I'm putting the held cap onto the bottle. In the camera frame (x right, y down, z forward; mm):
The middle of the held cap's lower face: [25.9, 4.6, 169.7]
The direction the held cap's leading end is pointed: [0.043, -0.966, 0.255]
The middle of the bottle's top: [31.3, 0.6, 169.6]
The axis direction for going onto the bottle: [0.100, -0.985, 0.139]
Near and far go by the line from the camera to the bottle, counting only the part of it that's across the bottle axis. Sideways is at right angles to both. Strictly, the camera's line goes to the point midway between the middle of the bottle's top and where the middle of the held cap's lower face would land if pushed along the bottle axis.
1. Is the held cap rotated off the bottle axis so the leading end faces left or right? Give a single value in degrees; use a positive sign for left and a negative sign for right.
4
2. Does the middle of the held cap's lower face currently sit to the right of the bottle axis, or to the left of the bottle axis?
left
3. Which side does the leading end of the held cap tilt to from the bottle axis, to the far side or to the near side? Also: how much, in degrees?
6° to the far side
